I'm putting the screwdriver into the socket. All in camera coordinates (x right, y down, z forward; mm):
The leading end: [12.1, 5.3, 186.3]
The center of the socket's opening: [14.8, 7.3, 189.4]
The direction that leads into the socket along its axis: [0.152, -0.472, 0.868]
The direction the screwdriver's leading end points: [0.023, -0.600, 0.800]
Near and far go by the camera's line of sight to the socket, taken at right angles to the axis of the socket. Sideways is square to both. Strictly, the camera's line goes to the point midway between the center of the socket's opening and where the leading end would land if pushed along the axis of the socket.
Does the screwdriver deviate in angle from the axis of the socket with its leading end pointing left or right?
Left
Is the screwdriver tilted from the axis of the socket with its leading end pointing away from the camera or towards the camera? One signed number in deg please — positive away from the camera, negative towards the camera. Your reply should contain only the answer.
-7
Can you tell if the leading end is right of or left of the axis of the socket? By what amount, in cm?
0.3 cm left
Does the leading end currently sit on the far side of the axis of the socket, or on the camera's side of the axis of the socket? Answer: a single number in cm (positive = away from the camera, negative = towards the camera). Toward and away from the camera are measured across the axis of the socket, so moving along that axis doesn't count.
-0.3
